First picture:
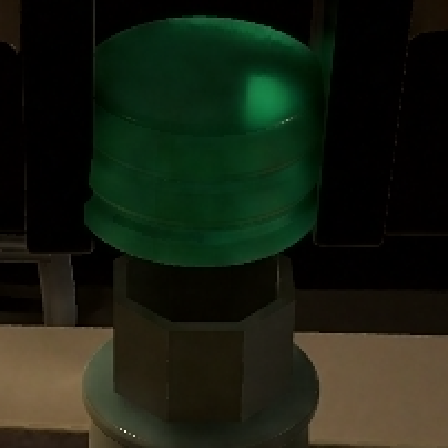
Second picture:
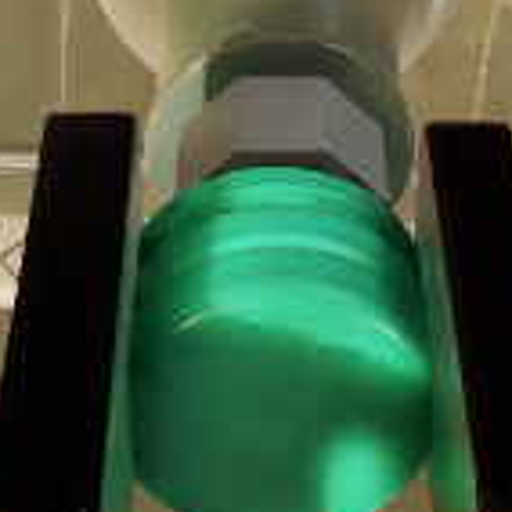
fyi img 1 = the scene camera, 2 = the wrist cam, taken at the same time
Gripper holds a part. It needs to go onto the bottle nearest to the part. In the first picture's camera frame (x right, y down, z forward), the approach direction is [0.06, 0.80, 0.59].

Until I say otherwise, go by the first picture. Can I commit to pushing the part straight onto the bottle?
No. Shift the part 1.6 mm towards the camera. Then push it straight on.
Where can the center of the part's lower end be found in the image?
(197, 201)
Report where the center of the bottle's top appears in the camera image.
(202, 280)
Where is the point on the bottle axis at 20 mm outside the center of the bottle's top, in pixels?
(207, 115)
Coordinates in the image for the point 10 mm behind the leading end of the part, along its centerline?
(201, 118)
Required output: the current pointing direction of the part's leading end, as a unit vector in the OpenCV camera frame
[0.04, 0.80, 0.60]
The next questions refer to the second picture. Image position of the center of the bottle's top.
(281, 241)
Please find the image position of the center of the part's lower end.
(272, 291)
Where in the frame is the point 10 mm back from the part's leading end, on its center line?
(275, 375)
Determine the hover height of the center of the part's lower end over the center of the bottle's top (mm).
8.8
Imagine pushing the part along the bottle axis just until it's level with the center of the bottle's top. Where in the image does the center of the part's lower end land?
(272, 226)
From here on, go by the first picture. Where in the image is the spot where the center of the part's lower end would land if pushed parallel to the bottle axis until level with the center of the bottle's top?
(195, 271)
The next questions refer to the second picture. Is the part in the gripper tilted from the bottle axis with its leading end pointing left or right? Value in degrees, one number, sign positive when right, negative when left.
-1
